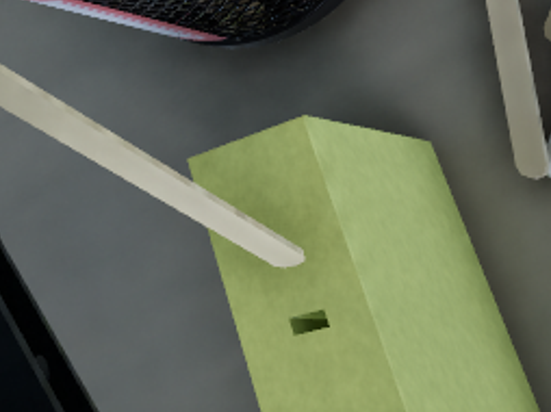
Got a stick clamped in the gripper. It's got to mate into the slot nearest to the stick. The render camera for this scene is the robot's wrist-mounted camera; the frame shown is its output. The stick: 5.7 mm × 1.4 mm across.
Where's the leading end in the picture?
[294, 261]

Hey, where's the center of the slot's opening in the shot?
[308, 322]

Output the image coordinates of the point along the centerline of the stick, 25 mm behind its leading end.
[225, 220]

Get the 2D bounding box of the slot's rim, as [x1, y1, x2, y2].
[288, 309, 329, 335]

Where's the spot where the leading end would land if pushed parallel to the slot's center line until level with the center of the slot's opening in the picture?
[310, 262]

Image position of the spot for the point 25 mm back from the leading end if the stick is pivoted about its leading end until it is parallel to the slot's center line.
[213, 254]

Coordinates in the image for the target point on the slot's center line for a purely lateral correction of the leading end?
[293, 322]

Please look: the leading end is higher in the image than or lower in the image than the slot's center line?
higher

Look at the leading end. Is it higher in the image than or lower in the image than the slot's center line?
higher

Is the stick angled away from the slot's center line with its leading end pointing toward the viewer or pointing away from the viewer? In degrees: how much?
5 degrees away

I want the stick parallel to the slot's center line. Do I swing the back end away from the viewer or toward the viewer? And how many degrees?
5 degrees away

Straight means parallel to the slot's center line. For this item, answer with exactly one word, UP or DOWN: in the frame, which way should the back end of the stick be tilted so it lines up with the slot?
DOWN
